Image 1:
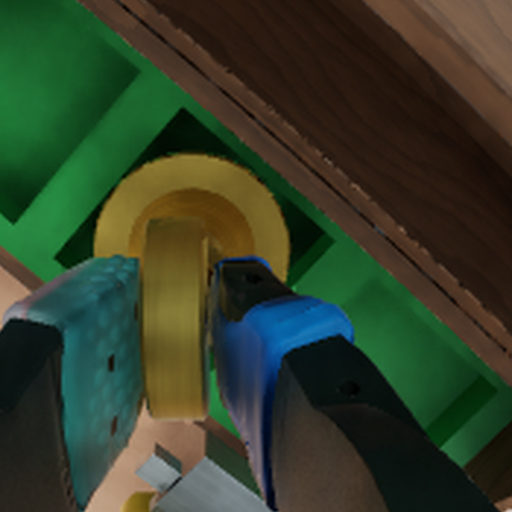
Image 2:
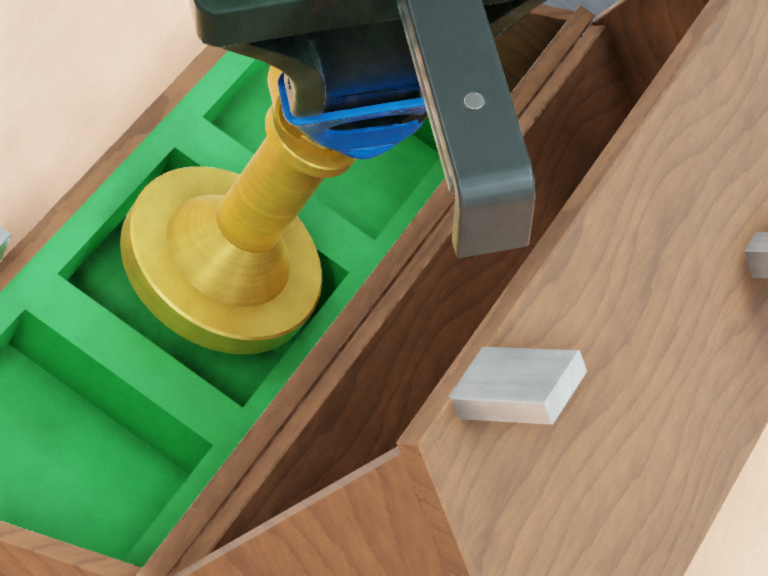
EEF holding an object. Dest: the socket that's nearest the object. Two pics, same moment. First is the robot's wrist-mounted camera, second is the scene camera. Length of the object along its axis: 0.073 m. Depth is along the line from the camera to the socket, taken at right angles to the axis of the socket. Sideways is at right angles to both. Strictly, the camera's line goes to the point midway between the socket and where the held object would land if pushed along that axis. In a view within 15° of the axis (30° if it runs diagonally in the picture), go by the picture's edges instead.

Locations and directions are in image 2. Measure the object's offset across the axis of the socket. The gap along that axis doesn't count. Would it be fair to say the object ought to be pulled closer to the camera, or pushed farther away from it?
pulled

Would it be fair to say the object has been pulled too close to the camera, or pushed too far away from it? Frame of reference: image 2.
pushed

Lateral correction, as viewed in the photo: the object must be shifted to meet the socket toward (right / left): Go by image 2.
Left

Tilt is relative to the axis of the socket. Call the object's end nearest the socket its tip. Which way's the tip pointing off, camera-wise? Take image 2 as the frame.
Toward the camera.

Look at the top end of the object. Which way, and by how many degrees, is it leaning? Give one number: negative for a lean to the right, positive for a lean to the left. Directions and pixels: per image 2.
-4°

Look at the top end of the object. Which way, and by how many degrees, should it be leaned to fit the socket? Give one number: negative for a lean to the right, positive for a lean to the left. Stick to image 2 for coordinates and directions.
+4°

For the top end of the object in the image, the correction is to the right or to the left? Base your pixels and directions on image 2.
left
